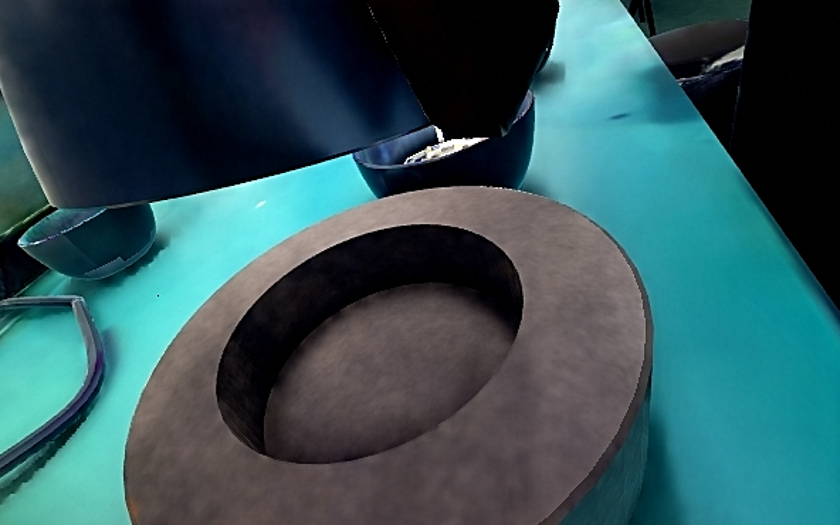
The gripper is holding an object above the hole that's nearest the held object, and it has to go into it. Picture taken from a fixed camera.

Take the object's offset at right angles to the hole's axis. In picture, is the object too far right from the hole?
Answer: Yes

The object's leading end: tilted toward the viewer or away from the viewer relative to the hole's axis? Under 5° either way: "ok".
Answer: Toward

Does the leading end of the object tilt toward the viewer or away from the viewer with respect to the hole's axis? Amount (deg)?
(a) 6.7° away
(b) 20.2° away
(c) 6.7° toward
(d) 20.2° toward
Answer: c

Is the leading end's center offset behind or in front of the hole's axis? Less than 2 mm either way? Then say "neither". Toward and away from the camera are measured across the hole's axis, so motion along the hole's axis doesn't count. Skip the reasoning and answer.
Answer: neither

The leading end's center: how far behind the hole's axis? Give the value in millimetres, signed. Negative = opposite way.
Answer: 1

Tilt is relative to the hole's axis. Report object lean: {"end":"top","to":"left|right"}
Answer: {"end":"top","to":"right"}

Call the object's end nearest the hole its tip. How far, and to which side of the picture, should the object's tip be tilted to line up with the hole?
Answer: 9.3° to the right
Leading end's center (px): [279, 136]
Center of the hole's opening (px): [360, 314]
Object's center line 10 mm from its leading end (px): [256, 65]
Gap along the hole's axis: 37 mm
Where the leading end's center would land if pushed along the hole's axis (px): [364, 310]
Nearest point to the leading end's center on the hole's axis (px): [273, 140]
